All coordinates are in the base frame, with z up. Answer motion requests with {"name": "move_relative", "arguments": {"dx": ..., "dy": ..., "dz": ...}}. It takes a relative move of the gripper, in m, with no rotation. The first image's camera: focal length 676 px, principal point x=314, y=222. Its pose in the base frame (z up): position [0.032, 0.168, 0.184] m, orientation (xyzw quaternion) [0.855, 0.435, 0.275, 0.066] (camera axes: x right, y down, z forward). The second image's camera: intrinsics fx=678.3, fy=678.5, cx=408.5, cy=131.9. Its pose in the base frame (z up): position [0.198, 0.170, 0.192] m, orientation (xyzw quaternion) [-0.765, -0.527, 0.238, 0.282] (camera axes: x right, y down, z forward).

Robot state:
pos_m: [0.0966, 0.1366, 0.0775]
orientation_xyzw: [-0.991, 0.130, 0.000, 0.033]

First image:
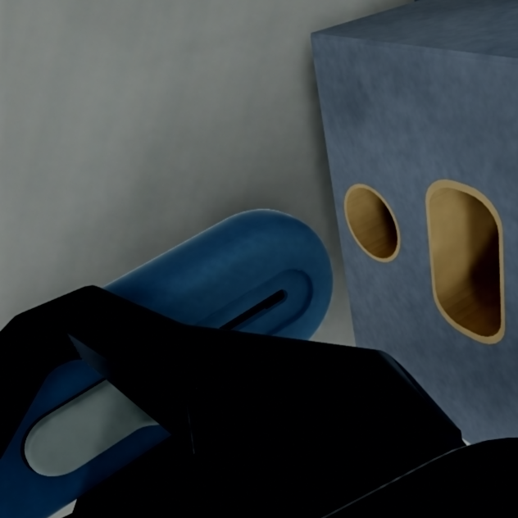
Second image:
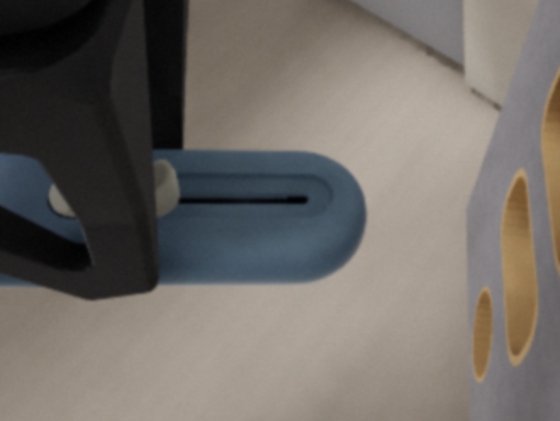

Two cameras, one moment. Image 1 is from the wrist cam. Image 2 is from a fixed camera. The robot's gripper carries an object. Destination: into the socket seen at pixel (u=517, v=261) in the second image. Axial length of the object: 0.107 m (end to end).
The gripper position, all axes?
[0.0966, 0.1366, 0.0775]
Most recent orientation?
[-0.991, 0.130, 0.000, 0.033]
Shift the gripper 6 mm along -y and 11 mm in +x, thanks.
{"name": "move_relative", "arguments": {"dx": 0.0110, "dy": -0.0060, "dz": 0.0000}}
